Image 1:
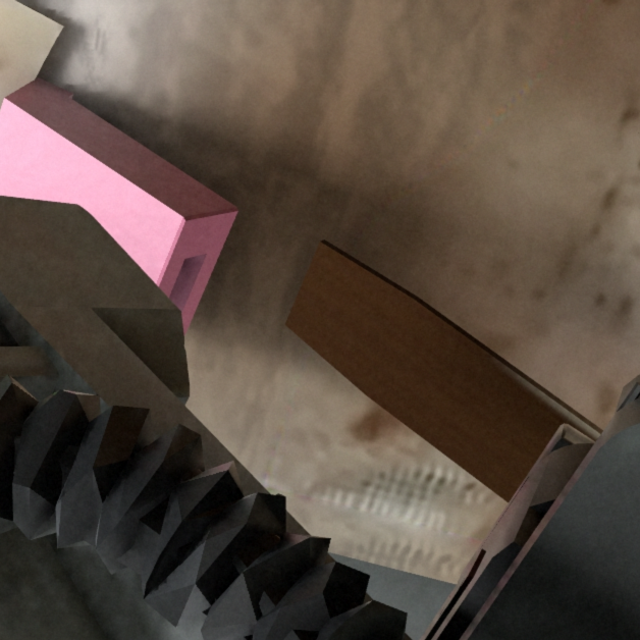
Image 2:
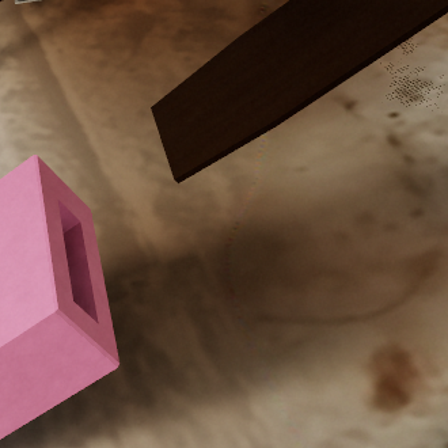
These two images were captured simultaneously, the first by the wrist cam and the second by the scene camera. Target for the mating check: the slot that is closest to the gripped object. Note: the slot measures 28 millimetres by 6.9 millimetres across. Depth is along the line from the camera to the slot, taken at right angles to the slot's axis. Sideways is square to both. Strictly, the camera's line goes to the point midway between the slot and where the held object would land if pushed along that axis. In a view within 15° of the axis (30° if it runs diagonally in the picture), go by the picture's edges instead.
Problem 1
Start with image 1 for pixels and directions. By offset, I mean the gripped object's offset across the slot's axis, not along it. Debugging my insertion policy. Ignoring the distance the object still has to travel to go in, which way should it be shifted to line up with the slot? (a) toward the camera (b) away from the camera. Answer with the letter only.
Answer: b
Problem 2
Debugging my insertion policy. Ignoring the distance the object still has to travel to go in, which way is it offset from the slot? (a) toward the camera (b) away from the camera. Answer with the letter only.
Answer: a
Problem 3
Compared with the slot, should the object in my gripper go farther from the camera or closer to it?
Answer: It should go farther from the camera.
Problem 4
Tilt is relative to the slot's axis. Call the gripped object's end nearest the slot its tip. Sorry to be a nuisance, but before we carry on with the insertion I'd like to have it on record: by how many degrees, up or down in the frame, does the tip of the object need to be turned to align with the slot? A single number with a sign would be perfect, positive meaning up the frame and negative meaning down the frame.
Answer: -3°
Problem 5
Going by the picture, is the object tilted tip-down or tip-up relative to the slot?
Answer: tip-up
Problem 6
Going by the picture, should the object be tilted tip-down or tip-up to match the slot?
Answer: tip-down
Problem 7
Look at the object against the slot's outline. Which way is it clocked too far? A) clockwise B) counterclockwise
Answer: B
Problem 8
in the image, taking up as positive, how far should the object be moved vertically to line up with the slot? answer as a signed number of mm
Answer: -19 mm
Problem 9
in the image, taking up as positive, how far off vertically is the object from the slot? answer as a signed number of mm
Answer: +19 mm
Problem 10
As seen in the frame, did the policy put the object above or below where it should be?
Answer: Above
